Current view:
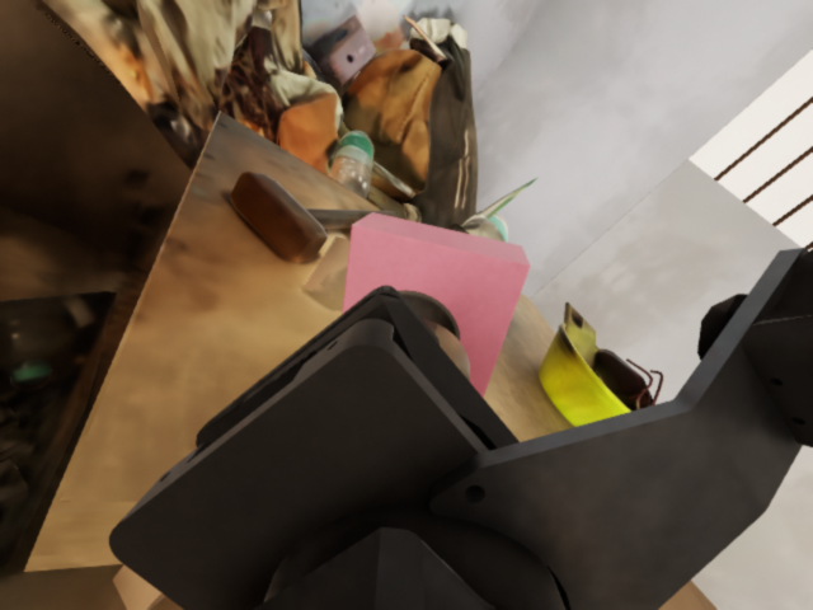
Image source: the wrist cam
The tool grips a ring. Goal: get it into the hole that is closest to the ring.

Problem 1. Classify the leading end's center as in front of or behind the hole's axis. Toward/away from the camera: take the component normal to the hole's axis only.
in front
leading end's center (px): (412, 367)
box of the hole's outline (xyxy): [362, 294, 456, 377]
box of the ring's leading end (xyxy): [358, 316, 470, 412]
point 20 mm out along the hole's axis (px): (402, 355)
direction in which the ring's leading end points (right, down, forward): [0.17, -0.40, 0.90]
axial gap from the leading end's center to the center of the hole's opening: 40.8 mm
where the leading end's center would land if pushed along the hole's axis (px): (424, 329)
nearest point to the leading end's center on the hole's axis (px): (393, 377)
